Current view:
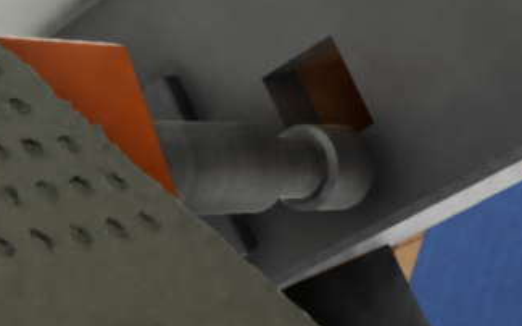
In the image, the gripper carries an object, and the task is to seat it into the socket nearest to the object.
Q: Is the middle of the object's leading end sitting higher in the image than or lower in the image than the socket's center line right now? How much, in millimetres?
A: Lower, 7 mm
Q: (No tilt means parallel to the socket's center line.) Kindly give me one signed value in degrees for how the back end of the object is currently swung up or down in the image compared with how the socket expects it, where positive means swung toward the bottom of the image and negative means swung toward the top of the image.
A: -10°
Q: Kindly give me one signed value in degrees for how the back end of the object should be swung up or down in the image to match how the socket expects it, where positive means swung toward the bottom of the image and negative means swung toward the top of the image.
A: +10°
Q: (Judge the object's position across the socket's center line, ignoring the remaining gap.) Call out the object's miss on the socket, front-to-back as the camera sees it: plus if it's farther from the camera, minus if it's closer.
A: -1 mm
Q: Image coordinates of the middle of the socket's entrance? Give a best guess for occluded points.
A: [317, 100]
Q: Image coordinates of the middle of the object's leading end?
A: [343, 167]
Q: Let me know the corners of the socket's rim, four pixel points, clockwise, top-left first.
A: [262, 78], [331, 34], [375, 123], [303, 164]
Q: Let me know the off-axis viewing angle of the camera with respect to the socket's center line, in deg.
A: 35°
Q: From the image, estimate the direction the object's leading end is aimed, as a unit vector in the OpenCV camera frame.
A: [0.68, 0.01, 0.73]
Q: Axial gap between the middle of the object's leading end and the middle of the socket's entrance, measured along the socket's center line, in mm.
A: 1 mm
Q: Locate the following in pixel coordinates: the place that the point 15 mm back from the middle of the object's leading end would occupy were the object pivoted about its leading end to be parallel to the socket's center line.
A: [251, 196]
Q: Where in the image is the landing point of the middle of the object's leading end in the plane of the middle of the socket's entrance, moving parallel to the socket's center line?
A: [348, 165]
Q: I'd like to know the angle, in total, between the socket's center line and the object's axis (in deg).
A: 10°
